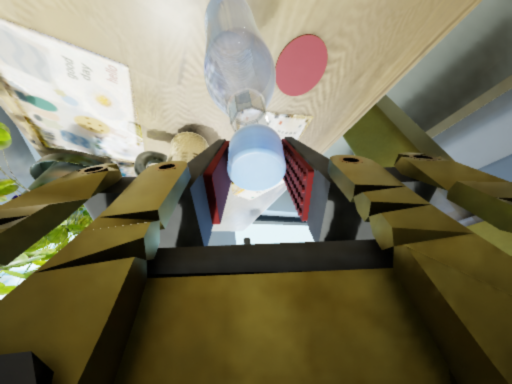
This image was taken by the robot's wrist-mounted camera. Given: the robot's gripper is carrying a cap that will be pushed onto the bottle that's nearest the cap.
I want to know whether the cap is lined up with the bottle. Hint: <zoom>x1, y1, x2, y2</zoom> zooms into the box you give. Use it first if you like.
<zoom>180, 60, 320, 200</zoom>
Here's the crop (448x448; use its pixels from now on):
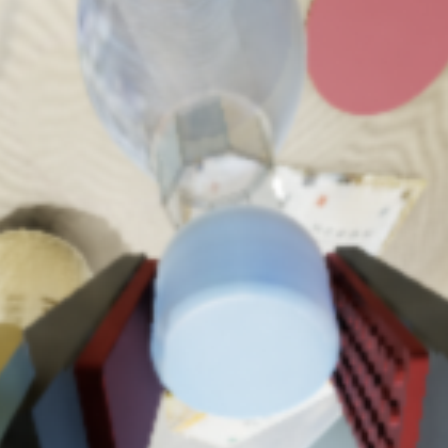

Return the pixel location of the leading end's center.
[241, 281]

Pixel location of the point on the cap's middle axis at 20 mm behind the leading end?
[246, 353]

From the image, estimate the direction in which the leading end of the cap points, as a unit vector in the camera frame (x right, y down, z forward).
[-0.04, -0.77, 0.63]

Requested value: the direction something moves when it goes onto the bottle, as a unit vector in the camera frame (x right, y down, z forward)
[-0.15, -0.84, 0.52]

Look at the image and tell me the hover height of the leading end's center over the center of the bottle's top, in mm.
22.6 mm

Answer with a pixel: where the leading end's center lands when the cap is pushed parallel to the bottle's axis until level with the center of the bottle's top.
[226, 206]

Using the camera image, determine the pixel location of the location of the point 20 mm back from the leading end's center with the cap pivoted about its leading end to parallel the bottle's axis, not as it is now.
[259, 363]

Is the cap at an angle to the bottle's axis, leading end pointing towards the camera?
No

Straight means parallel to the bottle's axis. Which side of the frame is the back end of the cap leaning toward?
Left

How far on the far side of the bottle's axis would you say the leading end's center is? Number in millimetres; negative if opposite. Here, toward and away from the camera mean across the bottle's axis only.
0.2

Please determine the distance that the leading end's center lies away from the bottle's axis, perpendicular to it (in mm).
0.4 mm
